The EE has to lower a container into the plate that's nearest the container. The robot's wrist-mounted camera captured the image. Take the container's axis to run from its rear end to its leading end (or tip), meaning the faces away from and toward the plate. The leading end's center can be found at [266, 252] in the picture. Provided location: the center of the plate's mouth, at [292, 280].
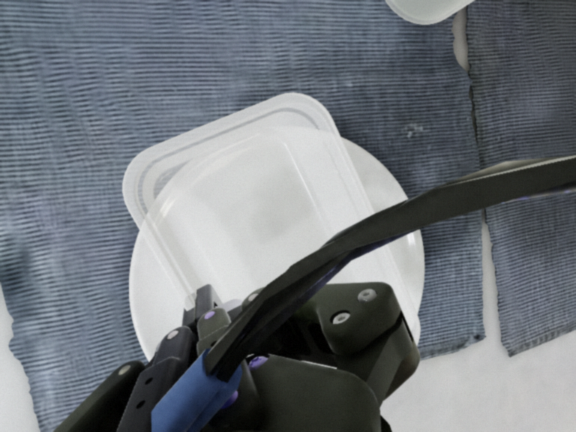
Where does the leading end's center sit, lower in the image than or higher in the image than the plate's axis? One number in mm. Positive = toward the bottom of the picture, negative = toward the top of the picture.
-20.2
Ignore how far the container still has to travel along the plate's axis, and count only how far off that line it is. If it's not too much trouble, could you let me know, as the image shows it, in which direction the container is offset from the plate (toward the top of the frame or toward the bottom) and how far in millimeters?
Toward the top of the frame, 20.2 mm
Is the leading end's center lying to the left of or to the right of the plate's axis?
Left
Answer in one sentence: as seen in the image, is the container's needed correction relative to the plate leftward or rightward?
Its needed correction is rightward.
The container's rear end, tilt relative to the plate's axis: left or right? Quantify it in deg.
Right, 1°
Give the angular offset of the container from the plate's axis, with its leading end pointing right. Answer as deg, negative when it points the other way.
-1
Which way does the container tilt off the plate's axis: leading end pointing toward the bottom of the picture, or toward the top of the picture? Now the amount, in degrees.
Up, 1°
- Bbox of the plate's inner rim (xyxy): [135, 134, 417, 420]
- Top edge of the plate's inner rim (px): [292, 131]
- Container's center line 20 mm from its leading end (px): [275, 259]
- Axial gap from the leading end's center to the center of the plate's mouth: 7.9 mm
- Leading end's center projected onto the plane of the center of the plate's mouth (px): [263, 250]
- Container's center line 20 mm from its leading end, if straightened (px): [274, 258]
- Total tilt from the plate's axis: 2°
